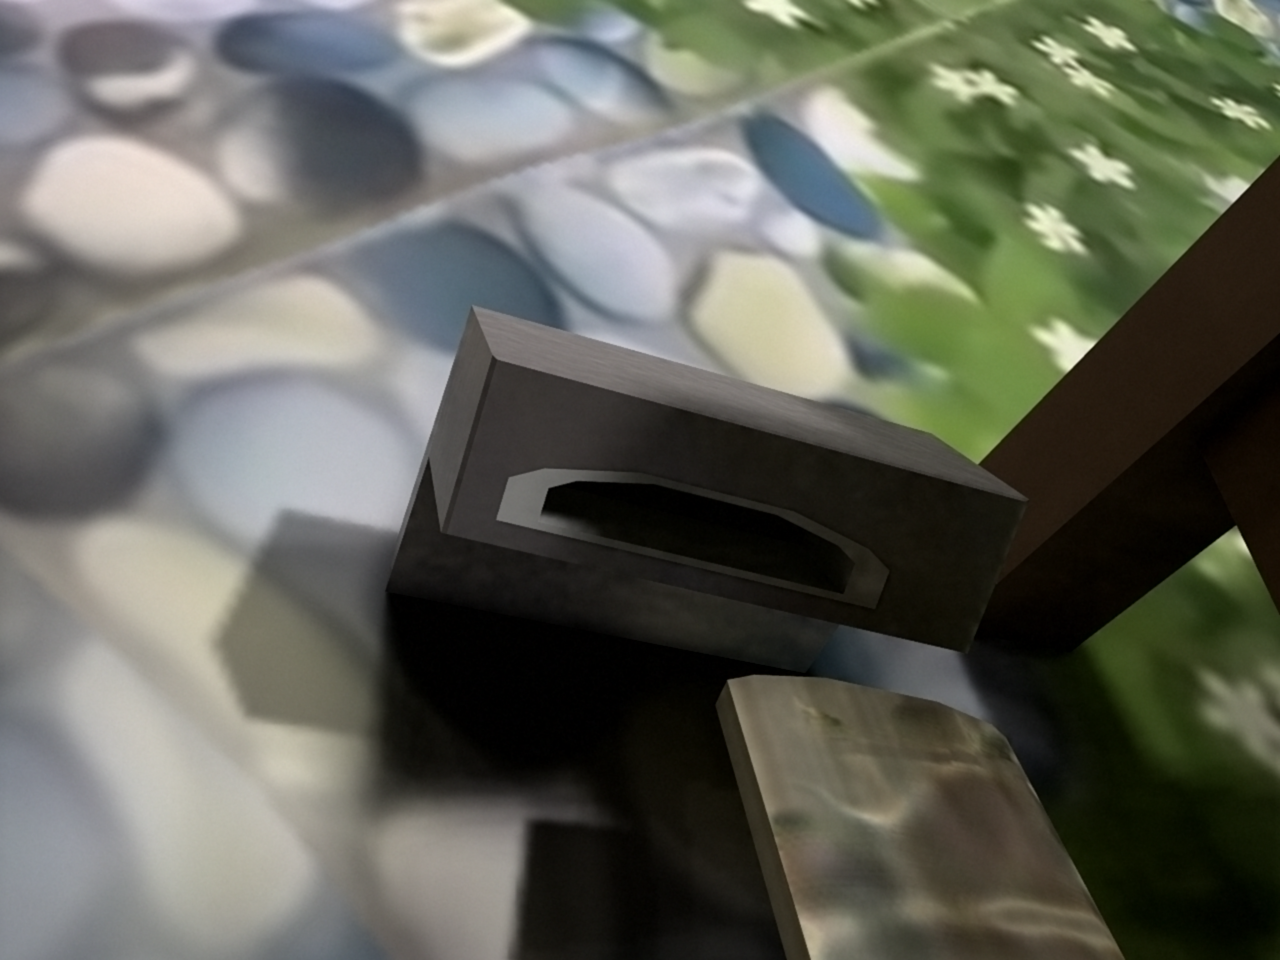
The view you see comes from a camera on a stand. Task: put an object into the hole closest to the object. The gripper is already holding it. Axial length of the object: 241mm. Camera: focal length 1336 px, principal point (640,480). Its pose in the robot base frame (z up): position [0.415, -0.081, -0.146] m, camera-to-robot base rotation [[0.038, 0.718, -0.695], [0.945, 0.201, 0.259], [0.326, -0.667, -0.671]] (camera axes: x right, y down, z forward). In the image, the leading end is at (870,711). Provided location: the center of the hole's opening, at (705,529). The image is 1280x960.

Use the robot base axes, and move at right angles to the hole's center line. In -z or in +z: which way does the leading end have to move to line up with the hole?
+z

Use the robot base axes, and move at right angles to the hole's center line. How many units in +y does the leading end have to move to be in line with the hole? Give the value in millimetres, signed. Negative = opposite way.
-31

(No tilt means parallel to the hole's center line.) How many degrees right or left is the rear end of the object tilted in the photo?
3° left.

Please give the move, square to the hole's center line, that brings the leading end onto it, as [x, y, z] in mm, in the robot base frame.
[-10.1, -30.7, 18.1]

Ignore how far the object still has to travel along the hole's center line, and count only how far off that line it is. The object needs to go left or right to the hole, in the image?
Left

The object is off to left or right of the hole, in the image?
Right

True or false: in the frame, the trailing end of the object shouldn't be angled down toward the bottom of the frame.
True

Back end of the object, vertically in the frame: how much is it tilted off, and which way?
13°, down

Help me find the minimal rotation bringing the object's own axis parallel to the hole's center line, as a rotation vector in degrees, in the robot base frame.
[0, -13, 0]

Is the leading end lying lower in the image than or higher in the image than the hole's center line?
lower

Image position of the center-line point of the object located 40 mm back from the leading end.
(961,926)

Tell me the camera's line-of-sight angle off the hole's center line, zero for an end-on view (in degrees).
24°

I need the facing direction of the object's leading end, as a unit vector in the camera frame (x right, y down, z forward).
[-0.13, -0.51, 0.85]

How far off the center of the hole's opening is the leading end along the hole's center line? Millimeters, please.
6 mm

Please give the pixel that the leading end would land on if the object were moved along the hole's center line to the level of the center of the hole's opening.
(856,694)

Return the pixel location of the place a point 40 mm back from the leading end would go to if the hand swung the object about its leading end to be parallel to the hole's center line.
(988,867)
